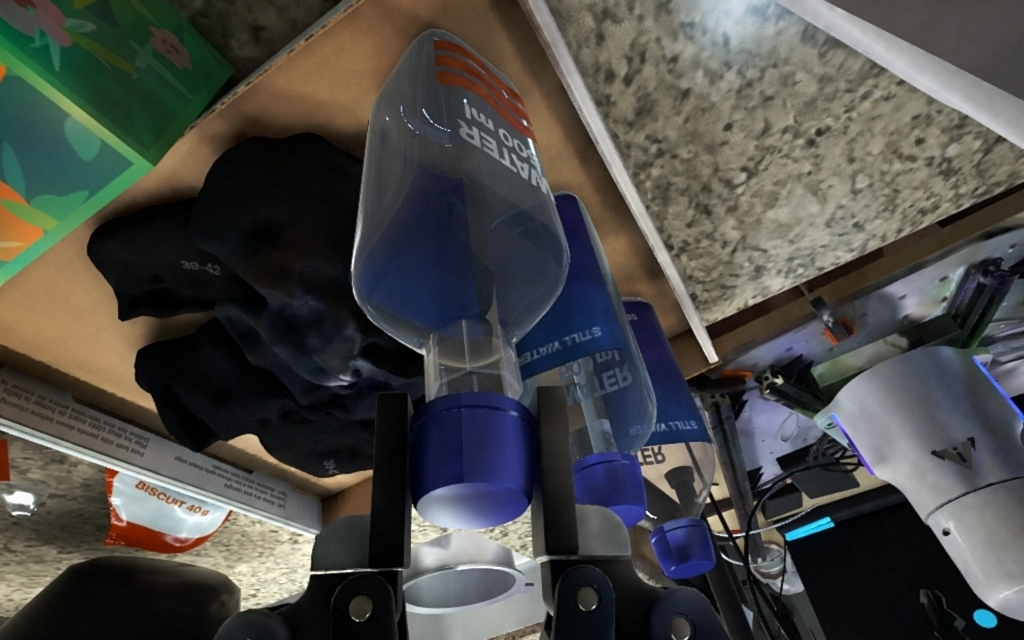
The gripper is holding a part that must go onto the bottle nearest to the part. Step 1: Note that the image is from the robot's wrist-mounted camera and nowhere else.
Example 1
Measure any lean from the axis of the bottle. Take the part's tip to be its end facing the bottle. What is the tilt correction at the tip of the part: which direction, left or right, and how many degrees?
Left, 4.9°

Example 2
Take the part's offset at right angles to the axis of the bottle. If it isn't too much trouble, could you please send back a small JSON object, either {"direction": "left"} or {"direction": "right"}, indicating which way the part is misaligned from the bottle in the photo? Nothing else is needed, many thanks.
{"direction": "left"}

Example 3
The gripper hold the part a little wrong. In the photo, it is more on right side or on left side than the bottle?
Left side

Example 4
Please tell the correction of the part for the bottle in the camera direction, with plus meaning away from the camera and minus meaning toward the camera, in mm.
+2.5 mm

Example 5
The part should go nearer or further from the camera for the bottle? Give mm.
Further, 2.5 mm.

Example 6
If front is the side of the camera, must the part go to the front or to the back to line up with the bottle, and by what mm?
To the back, 2.5 mm.
